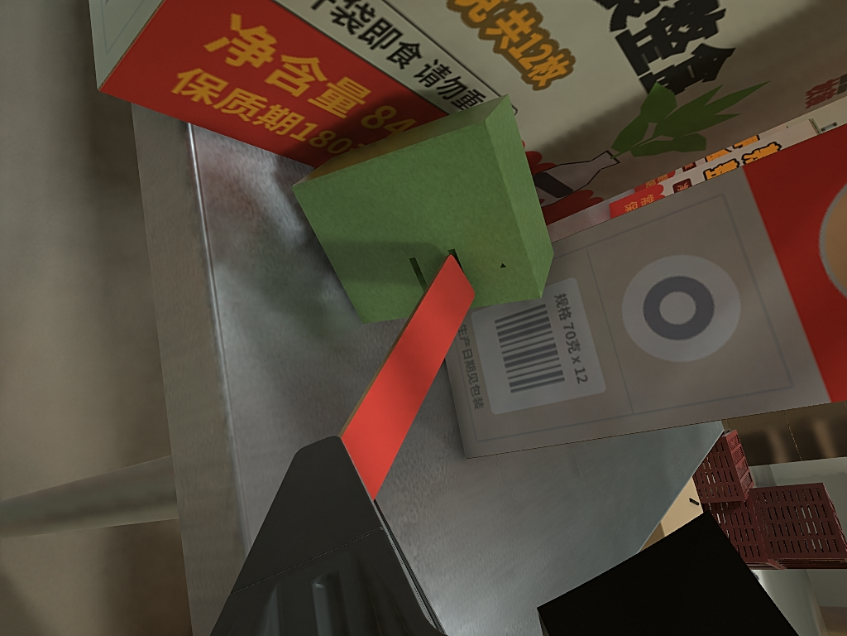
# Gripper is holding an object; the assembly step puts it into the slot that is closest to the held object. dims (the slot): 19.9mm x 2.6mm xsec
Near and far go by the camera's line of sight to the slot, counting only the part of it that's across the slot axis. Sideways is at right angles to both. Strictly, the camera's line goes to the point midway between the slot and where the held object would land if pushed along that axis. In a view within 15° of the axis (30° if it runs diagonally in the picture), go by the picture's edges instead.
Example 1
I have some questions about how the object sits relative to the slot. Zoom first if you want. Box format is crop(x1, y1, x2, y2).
crop(380, 200, 590, 410)
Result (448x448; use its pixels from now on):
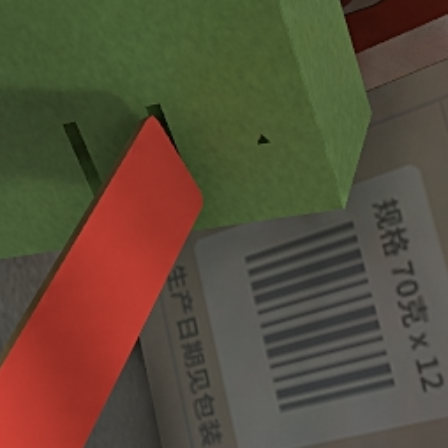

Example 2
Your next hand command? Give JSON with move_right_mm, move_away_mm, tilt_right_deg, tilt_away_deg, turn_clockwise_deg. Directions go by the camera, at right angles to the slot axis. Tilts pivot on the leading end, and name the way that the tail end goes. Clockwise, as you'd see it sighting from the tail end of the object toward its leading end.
{"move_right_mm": -0.5, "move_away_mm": 3.0, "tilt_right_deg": 0, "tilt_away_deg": -10, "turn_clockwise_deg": 6}
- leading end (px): (175, 157)
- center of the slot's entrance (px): (172, 156)
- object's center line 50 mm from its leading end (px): (49, 390)
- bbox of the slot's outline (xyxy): [145, 103, 199, 207]
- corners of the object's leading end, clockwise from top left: (144, 113), (152, 111), (205, 199), (197, 200)
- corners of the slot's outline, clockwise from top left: (145, 106), (159, 103), (199, 204), (185, 207)
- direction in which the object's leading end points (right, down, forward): [0.39, -0.68, 0.63]
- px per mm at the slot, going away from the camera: 4.9
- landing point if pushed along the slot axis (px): (182, 145)
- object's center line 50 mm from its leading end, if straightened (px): (67, 356)
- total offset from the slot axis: 3.0 mm
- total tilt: 10 degrees
